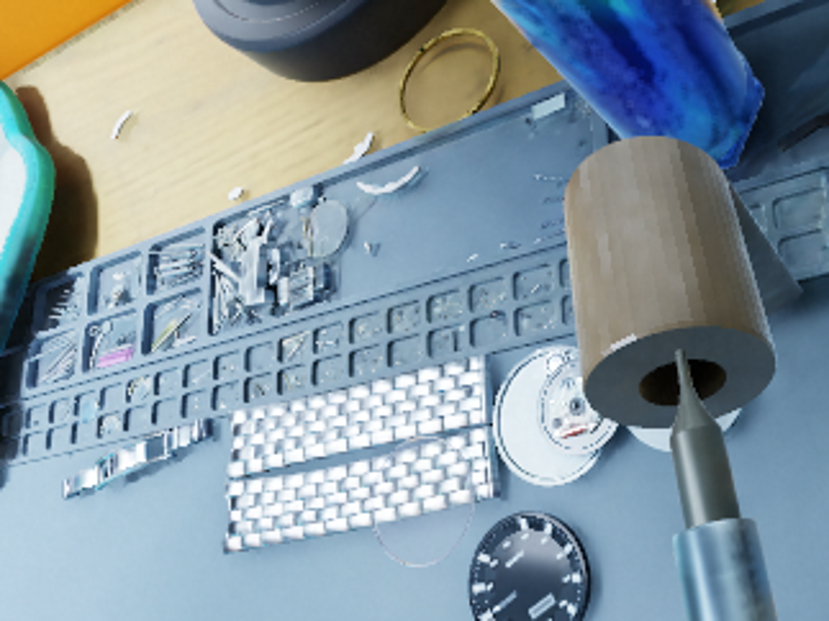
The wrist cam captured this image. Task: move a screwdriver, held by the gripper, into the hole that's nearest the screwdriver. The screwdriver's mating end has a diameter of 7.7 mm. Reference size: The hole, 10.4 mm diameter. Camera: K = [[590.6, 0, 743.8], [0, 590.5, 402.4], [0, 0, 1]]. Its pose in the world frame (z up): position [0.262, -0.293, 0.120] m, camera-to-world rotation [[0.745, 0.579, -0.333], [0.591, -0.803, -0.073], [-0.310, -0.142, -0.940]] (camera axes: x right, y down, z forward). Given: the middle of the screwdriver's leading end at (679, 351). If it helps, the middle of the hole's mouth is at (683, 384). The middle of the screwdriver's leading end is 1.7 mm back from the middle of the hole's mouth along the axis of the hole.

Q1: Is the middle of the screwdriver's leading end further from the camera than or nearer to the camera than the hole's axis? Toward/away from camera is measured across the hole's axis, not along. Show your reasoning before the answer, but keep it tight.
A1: Leading end at (679, 351), hole at (683, 384)
Gap along the axis ≈ 1.7 mm
Pushed straight in, it lands at (677, 337)
Its miss has a component of 46.5 px nearer to the camera
Scale that way ≈ 4.86 px/mm
Offset = 46.5 / 4.86 = 9.6 mm
=> Nearer
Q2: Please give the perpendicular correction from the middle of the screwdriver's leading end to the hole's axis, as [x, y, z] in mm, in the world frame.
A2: [-0.4, -4.4, -8.5]
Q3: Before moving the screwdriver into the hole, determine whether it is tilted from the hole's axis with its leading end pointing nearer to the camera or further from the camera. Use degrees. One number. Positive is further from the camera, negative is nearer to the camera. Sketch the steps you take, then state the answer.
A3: If it were straight, the screwdriver would be seen about 57° from end-on
It's seen about 63° from end-on
Its rear end leans 63 - 57 = 6° further from the camera, so its leading end points nearer to the camera
=> -6
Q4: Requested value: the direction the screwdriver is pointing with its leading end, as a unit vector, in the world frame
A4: [-0.80, 0.58, -0.14]
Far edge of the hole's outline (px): (687, 404)
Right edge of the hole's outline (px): (726, 375)
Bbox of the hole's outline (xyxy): [638, 359, 726, 406]
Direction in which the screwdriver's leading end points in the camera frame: [-0.21, -0.91, 0.36]
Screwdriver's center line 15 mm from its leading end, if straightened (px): (706, 489)
